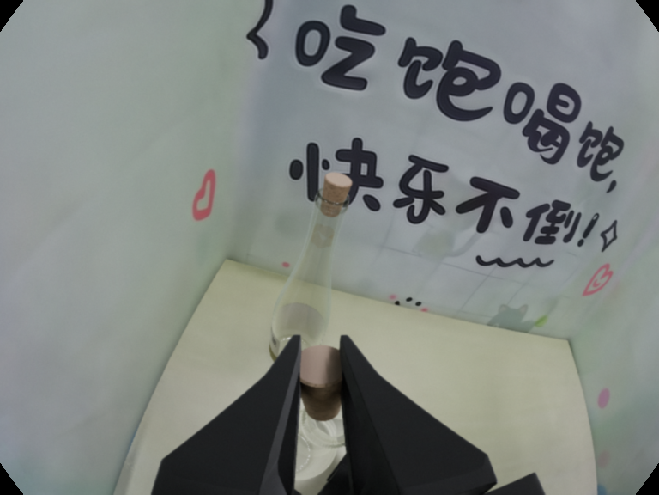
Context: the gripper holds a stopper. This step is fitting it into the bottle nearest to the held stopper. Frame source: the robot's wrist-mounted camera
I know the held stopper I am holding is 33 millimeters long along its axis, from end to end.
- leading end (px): [322, 407]
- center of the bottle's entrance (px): [335, 417]
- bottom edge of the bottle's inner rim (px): [335, 437]
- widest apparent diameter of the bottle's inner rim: 43 px
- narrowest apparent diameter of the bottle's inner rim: 40 px
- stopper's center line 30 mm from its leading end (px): [320, 369]
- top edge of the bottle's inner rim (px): [335, 396]
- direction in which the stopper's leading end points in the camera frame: [0.01, 0.91, 0.41]
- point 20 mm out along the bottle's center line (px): [346, 408]
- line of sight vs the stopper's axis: 32°
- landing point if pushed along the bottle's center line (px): [320, 410]
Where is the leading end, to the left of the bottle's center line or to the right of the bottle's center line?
left
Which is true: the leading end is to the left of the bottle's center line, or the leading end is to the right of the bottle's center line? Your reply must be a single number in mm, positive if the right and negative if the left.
-7.8
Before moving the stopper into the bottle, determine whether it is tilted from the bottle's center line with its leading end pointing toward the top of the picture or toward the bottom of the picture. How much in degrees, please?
down, 19°
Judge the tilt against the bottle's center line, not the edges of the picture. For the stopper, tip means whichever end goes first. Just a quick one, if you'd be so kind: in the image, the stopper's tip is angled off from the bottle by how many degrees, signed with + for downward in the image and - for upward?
+19°
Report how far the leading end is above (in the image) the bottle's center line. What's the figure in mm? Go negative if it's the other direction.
3.2
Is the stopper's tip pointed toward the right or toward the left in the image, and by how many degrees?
Toward the right, 13°
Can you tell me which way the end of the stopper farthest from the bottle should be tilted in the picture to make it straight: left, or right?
Right
